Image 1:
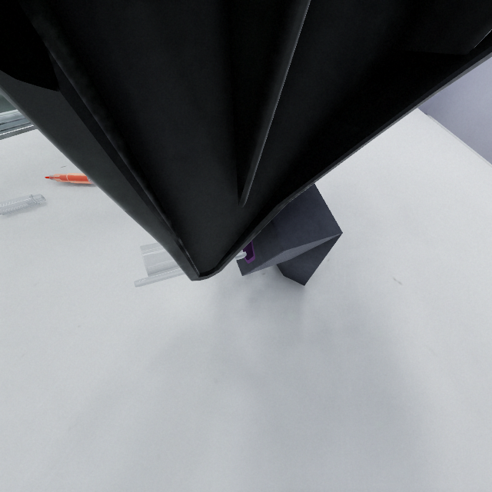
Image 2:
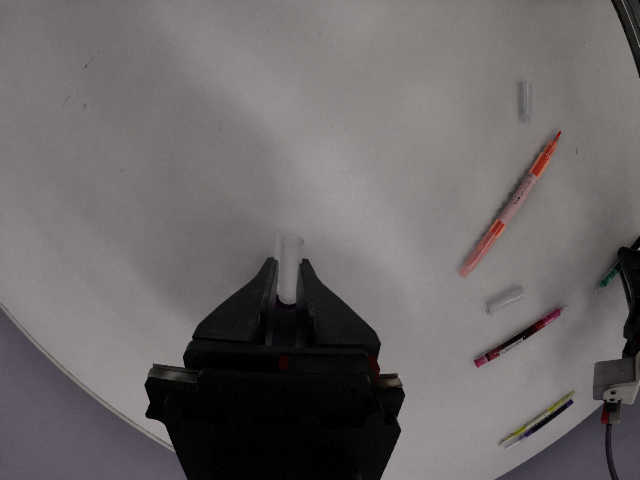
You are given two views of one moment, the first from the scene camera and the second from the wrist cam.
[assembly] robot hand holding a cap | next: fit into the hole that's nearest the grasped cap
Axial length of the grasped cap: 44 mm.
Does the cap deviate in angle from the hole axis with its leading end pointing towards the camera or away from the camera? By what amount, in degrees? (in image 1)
towards, 3.0 degrees

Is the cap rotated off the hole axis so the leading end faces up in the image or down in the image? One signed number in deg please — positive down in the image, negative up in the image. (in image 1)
-1.2
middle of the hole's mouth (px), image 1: (243, 241)
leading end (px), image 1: (239, 242)
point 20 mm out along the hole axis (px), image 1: (203, 250)
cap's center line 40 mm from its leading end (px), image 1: (143, 266)
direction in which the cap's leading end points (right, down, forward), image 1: [0.85, -0.23, 0.48]
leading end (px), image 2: (285, 296)
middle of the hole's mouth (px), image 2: (285, 299)
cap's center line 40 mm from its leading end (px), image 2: (289, 239)
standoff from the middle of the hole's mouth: 2 mm
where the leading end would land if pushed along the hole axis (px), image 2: (285, 298)
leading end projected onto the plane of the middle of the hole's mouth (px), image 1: (242, 241)
